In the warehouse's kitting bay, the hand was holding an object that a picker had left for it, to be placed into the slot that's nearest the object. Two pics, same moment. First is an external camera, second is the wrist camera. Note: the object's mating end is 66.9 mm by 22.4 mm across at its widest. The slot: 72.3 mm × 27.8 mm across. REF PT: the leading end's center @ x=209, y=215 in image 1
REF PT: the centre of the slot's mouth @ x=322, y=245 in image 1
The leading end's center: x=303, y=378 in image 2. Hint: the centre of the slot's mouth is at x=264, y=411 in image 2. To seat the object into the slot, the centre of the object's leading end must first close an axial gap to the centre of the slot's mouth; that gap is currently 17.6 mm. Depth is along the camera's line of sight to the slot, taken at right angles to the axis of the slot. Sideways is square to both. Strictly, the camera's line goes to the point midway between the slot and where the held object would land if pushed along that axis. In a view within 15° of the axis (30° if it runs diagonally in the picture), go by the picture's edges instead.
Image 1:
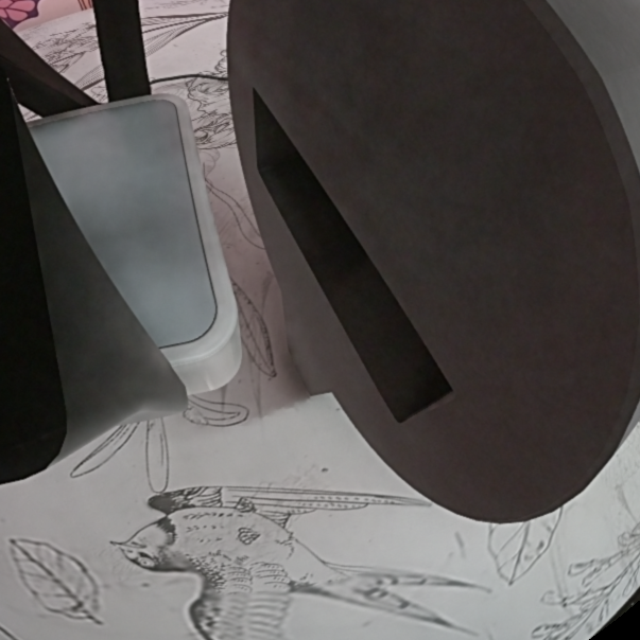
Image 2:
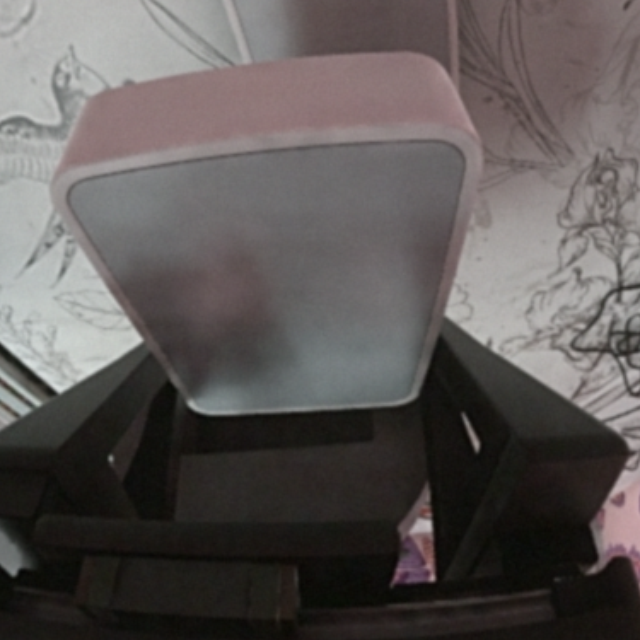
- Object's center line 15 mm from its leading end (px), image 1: x=140, y=229
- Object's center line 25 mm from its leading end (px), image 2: x=297, y=338
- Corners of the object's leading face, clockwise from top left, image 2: x=209, y=353, x=397, y=341, x=405, y=405, x=205, y=416
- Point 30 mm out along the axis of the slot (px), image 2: x=239, y=370
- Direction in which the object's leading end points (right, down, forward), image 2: [0.17, 0.44, 0.88]
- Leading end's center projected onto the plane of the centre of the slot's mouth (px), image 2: x=313, y=402
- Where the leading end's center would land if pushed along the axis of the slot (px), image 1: x=286, y=190

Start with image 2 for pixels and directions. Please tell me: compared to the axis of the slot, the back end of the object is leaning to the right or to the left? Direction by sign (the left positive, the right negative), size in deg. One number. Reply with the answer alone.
-4

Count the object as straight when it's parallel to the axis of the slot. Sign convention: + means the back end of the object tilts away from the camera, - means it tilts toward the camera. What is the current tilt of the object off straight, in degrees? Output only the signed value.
-5

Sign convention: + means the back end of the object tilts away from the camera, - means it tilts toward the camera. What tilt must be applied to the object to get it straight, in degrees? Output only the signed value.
+5

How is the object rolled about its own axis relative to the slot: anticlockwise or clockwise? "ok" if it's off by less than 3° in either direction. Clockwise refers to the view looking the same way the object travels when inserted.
ok

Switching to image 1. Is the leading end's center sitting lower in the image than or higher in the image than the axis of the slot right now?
Higher
